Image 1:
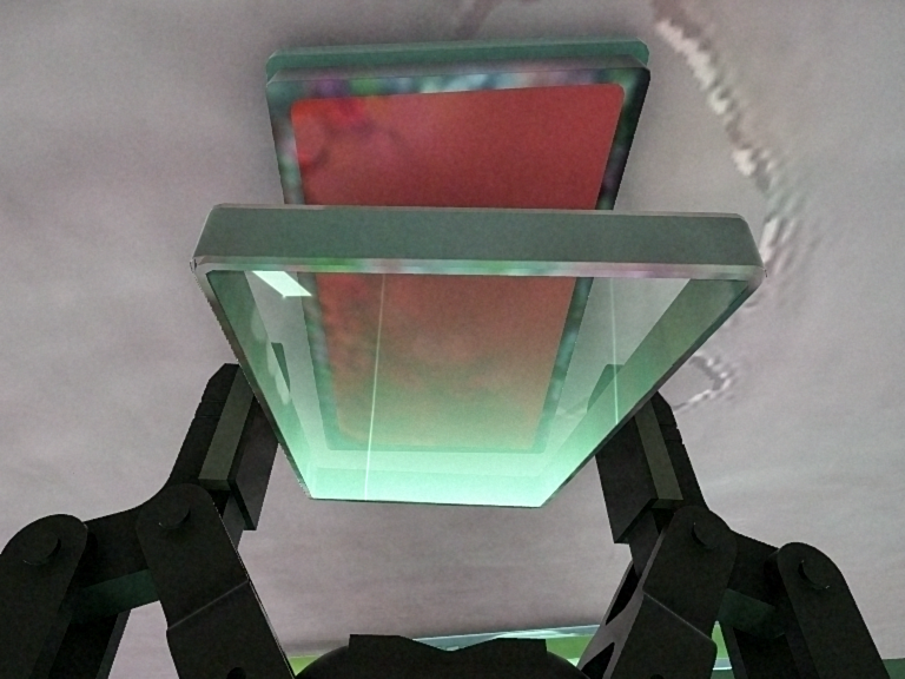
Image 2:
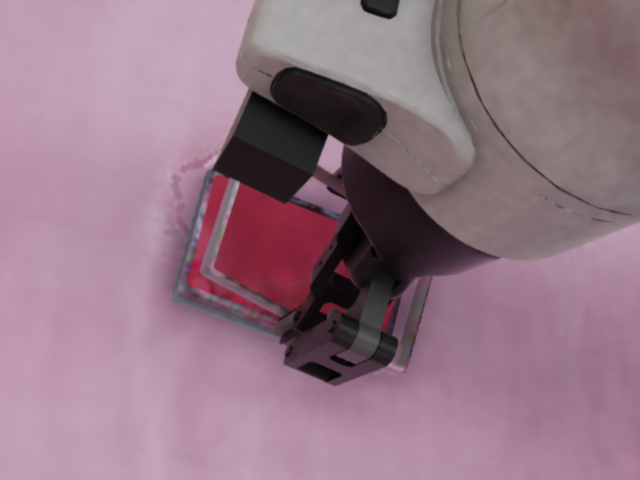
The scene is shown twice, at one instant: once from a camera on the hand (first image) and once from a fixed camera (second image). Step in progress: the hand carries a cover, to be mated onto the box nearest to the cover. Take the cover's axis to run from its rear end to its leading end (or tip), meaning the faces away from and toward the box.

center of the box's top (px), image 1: [443, 316]
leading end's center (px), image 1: [443, 394]
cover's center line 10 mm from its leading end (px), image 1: [442, 433]
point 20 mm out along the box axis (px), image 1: [443, 370]
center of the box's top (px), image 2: [299, 264]
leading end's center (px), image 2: [322, 257]
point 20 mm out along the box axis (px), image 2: [309, 253]
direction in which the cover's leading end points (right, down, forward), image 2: [-0.53, 0.19, 0.83]
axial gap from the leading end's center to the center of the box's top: 21.7 mm
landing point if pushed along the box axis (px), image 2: [310, 268]
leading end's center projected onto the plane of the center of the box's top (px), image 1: [442, 335]

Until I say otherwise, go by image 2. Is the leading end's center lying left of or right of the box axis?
right

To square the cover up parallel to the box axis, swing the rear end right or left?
left

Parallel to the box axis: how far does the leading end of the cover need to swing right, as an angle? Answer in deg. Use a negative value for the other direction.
+15

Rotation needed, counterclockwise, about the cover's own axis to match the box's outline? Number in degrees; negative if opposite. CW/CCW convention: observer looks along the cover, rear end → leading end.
+3

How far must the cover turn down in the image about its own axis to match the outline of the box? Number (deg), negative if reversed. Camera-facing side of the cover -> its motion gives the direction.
+3

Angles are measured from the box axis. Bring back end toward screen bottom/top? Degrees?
Toward screen top, 5°

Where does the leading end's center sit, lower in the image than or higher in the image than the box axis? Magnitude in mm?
lower, 1.7 mm

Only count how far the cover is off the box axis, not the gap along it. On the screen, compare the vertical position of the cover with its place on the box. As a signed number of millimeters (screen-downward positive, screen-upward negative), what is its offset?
+1.7 mm

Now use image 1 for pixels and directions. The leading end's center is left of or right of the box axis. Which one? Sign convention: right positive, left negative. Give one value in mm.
-0.2
